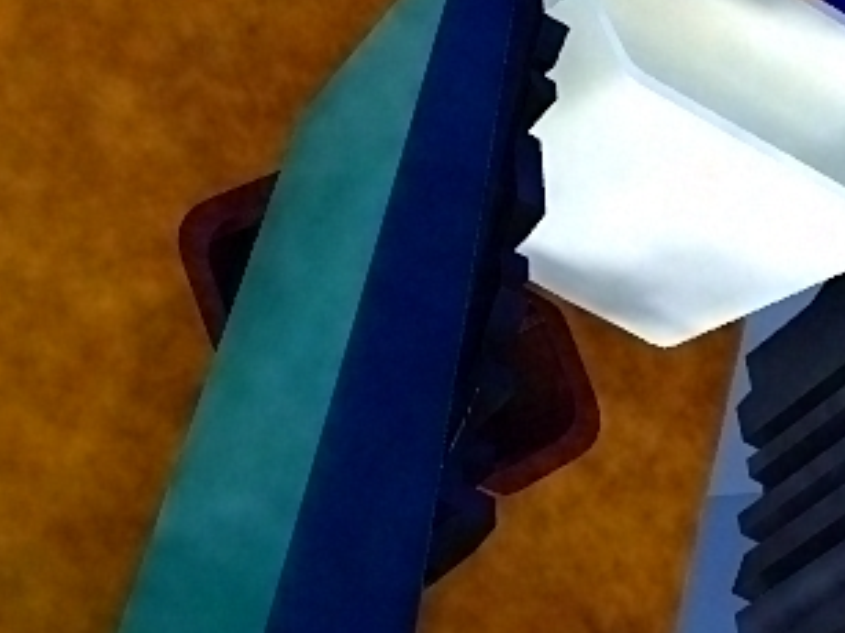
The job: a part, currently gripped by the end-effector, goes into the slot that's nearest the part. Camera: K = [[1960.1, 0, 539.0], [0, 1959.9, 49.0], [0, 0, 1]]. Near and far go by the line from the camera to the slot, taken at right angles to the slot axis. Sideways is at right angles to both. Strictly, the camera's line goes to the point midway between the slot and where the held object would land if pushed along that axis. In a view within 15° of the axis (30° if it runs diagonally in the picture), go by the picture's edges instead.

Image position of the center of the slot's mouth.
[398, 331]

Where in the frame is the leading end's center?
[556, 213]

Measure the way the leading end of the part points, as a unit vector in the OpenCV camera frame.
[-0.50, 0.36, 0.78]

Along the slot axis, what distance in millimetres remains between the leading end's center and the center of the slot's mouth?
29.7 mm

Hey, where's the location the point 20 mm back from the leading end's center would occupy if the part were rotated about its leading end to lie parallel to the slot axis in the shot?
[701, 133]

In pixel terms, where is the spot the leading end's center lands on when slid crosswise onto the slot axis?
[568, 242]

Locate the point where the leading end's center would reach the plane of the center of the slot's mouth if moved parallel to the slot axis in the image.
[388, 306]
